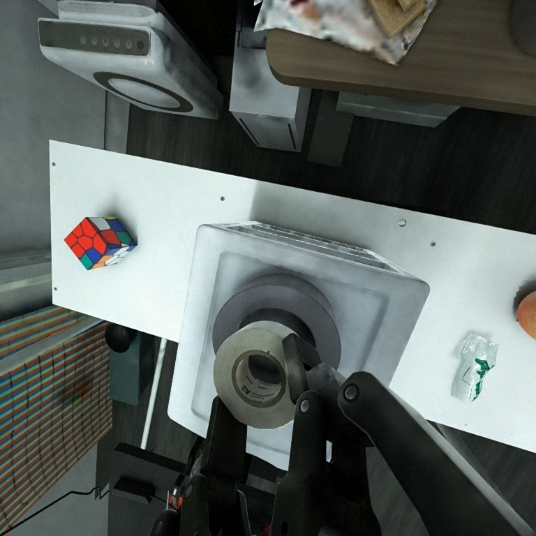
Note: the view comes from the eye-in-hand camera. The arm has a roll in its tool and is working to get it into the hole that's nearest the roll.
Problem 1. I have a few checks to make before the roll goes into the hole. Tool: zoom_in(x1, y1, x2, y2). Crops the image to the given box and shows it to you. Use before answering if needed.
zoom_in(220, 260, 380, 420)
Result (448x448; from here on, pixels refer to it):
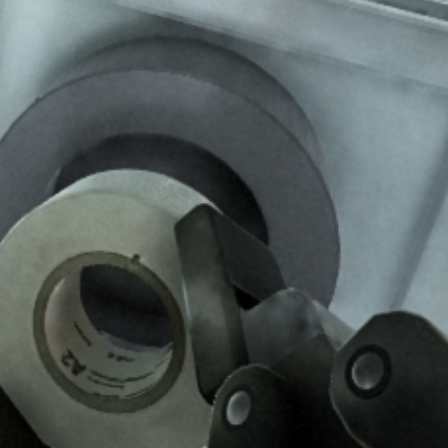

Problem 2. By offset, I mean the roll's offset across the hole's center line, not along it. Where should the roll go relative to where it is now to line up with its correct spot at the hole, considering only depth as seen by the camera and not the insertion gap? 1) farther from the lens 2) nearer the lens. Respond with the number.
2

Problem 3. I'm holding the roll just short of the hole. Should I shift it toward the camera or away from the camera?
I should shift it toward the camera.

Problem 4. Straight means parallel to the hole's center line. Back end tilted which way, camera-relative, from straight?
Toward the camera.

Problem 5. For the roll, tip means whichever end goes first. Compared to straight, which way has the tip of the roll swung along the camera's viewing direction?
Away from the camera

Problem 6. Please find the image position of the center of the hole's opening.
[150, 243]

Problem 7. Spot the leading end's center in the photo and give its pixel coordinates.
[134, 292]

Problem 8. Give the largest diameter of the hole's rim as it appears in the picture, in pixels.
237

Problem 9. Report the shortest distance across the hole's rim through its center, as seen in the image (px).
208

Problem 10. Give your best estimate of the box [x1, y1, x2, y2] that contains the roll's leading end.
[22, 169, 258, 416]

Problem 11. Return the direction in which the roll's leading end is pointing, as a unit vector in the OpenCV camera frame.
[0.27, 0.00, 0.96]

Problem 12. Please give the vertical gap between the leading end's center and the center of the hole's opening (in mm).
18.9

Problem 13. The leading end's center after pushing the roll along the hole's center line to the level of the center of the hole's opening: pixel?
[149, 246]
